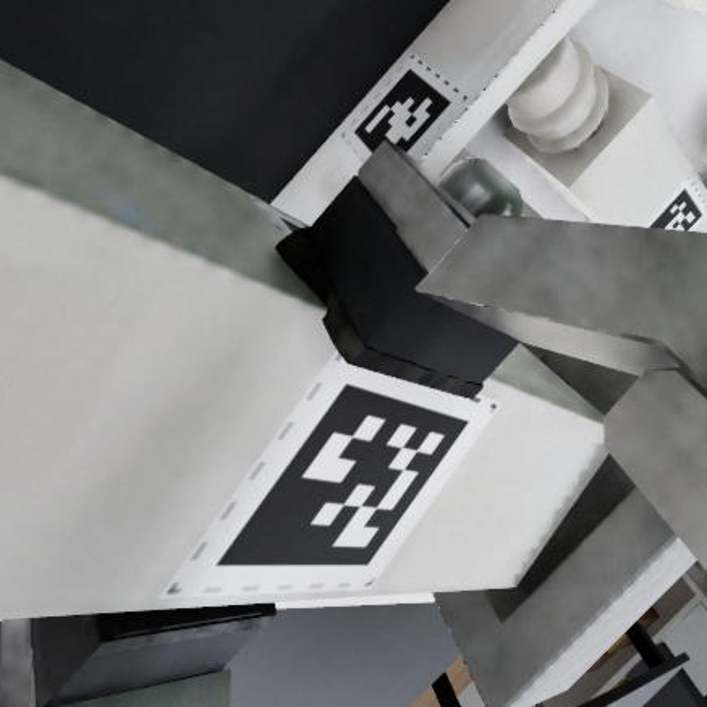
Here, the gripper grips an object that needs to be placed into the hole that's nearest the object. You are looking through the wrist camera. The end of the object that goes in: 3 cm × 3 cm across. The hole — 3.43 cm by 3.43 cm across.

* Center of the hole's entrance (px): (513, 462)
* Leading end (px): (510, 445)
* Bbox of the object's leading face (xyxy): [416, 330, 624, 588]
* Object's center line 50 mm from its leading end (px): (290, 385)
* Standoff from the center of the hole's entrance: 3 mm
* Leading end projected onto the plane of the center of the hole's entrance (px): (518, 447)

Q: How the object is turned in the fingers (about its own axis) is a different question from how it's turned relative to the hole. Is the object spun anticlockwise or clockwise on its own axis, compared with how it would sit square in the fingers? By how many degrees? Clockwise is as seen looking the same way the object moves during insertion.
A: Anticlockwise, 8°

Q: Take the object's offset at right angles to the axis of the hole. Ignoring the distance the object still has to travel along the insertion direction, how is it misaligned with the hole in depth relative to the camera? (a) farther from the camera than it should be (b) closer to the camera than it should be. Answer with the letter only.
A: b

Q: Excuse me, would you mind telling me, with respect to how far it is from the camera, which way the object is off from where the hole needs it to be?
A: Too near the camera

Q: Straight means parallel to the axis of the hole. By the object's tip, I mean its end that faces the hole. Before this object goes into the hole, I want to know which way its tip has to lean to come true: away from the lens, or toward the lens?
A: Away from the lens

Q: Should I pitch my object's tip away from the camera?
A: Yes.

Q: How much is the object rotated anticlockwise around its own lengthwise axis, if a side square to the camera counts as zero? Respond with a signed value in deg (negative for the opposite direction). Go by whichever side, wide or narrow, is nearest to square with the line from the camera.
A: -27

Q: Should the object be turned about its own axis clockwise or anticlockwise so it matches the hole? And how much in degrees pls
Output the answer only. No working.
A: Clockwise, 9°

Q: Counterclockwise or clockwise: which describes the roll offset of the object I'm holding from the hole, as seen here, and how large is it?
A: Counterclockwise, 9°.

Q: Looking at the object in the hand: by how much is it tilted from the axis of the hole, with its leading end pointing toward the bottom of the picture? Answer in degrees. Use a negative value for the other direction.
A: 1

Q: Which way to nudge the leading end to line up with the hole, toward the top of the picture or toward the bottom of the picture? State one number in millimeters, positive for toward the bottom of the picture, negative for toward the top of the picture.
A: 3

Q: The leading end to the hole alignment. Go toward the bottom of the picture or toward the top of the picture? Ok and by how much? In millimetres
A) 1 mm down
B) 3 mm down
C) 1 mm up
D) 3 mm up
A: B
